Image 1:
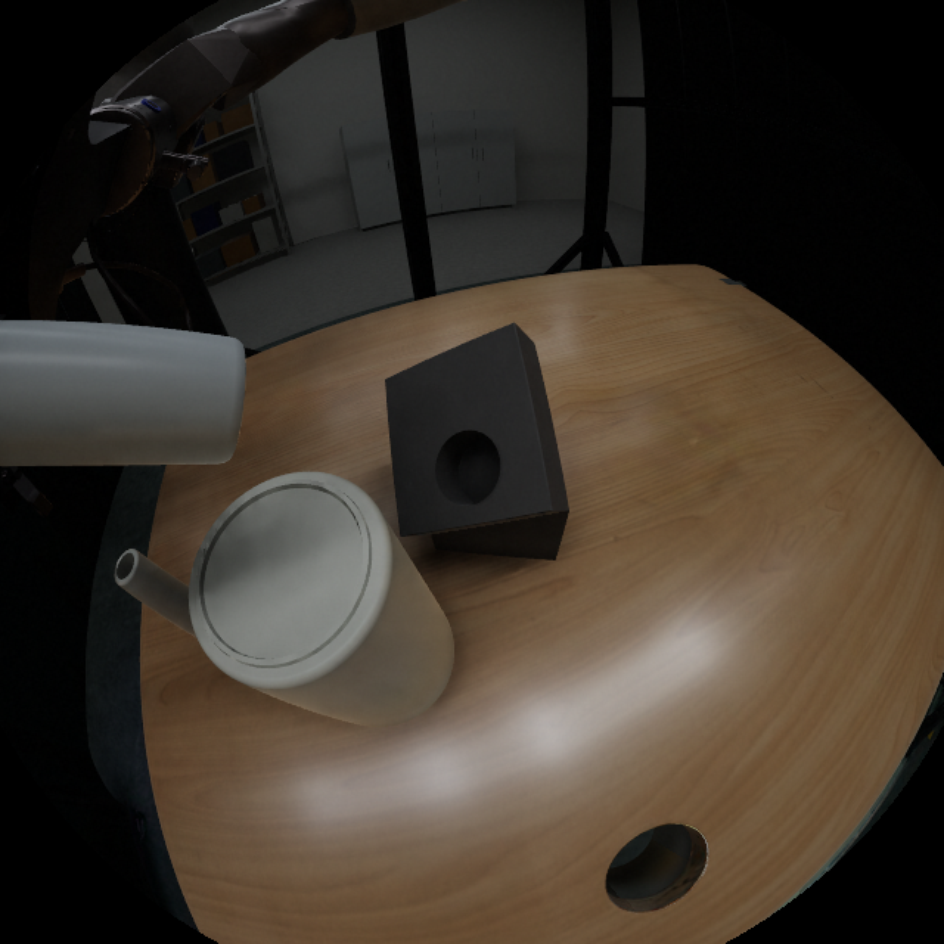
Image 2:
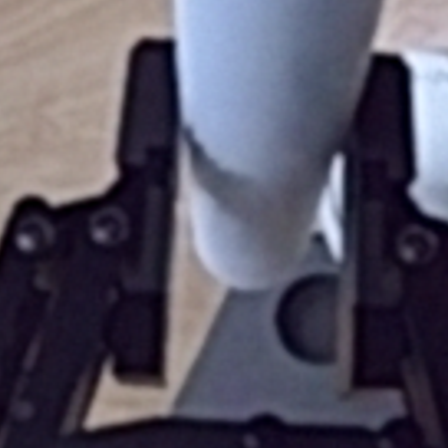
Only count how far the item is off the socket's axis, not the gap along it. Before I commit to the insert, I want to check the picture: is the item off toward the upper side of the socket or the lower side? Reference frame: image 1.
It's off toward the upper side in the picture.
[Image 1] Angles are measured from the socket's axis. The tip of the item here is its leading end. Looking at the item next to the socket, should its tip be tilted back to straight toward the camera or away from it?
Its tip should be tilted back away from the camera.
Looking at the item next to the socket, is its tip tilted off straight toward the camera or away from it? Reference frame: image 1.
Its tip is tilted off toward the camera.
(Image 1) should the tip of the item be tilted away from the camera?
yes
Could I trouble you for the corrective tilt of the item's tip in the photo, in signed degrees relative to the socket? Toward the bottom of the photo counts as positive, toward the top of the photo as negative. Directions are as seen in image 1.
+8°
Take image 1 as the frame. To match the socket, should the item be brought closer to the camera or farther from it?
Farther
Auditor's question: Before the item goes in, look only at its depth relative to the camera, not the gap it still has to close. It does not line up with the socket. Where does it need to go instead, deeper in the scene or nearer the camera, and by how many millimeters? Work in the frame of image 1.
Deeper in the scene, 4.6 mm
